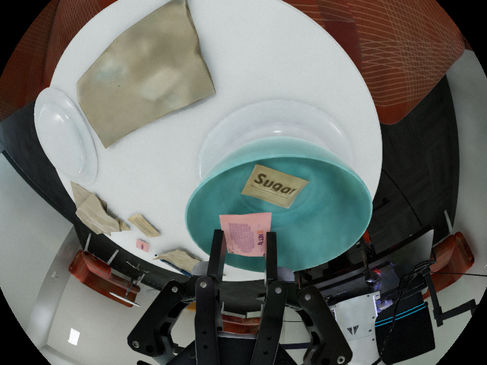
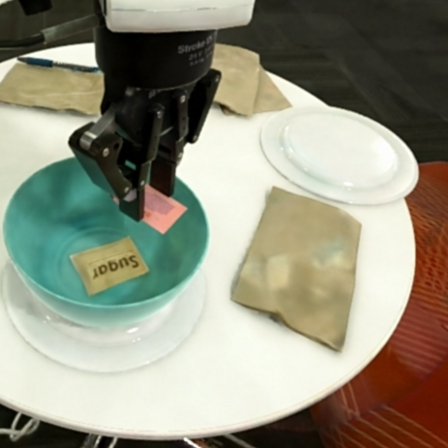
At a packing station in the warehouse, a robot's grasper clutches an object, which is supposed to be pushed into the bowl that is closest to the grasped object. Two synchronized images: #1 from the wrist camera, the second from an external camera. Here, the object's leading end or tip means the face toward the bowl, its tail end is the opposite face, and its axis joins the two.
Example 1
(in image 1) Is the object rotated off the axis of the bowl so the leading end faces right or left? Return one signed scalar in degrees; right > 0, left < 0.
0

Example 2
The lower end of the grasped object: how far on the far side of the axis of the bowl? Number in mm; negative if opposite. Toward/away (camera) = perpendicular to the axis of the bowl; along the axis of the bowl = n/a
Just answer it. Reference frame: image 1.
-22.2

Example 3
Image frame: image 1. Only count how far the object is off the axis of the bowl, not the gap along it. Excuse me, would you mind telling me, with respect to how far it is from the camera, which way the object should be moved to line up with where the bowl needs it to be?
Farther from the camera

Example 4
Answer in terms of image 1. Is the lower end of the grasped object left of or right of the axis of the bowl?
Left

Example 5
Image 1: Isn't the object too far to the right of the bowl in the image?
No
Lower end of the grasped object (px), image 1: (249, 234)
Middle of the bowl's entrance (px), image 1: (280, 238)
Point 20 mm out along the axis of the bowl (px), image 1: (281, 258)
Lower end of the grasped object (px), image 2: (147, 207)
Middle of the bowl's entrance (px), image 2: (106, 219)
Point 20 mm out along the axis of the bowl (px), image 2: (107, 202)
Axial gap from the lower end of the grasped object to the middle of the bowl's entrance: 9.9 mm
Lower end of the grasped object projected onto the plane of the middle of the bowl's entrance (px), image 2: (146, 215)
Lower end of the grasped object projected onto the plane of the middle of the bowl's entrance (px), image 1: (249, 223)

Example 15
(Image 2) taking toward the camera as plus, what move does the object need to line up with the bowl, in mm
+8.5 mm
